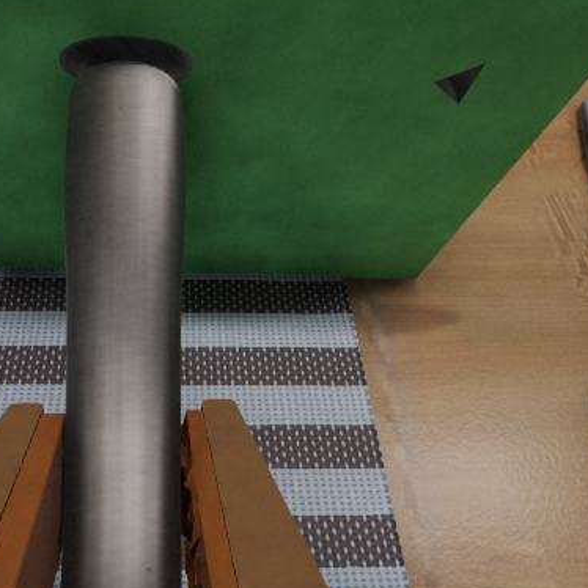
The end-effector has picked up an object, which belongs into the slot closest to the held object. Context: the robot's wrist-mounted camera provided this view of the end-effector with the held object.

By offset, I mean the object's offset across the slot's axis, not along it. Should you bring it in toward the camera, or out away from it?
Out away from it
